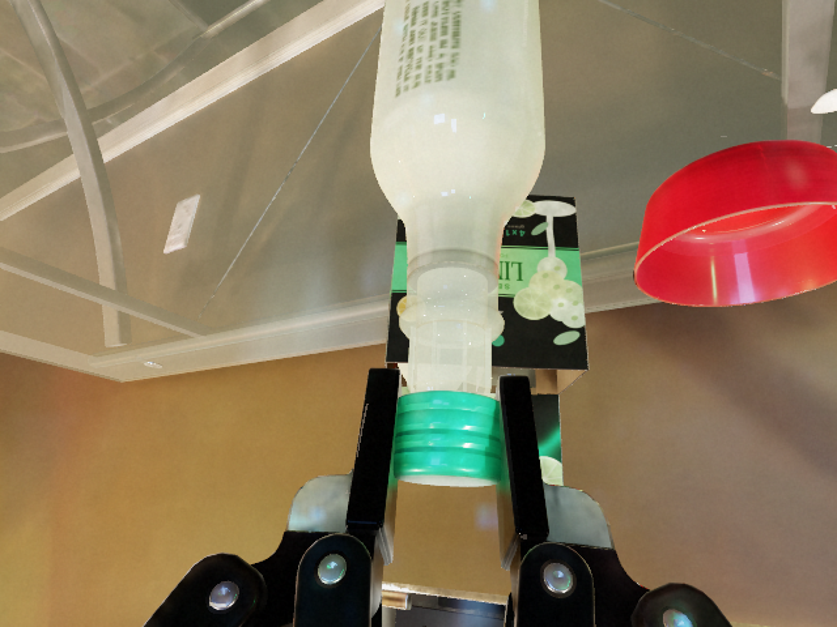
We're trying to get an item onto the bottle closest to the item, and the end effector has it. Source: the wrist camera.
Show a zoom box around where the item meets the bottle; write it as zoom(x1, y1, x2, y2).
zoom(360, 320, 550, 510)
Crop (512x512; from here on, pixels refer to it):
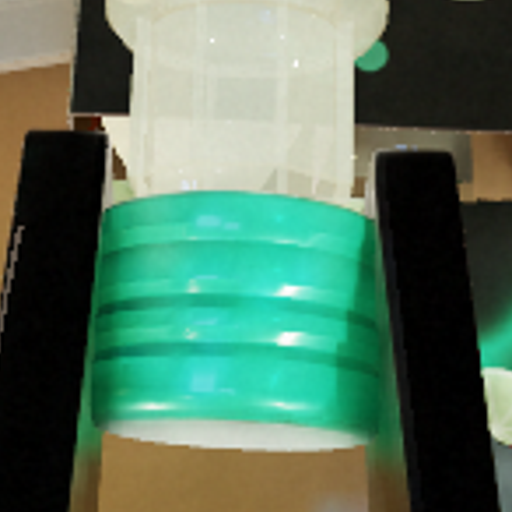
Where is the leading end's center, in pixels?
[238, 225]
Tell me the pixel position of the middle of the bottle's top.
[240, 190]
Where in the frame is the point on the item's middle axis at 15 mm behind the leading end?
[232, 403]
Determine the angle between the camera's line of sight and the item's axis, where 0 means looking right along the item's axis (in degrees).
76.4°
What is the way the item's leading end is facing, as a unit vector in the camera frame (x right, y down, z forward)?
[0.06, -0.92, 0.39]
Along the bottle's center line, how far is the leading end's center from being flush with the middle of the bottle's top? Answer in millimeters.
2 mm
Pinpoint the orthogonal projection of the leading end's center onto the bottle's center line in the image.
[239, 217]
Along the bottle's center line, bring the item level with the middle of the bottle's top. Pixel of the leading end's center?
[239, 198]
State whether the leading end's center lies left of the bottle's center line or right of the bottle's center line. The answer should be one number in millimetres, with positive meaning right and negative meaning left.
0
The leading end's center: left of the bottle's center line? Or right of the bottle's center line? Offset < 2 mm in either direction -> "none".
none
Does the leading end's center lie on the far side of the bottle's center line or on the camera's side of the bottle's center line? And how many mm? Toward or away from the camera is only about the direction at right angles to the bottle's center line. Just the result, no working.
Far side, 3 mm
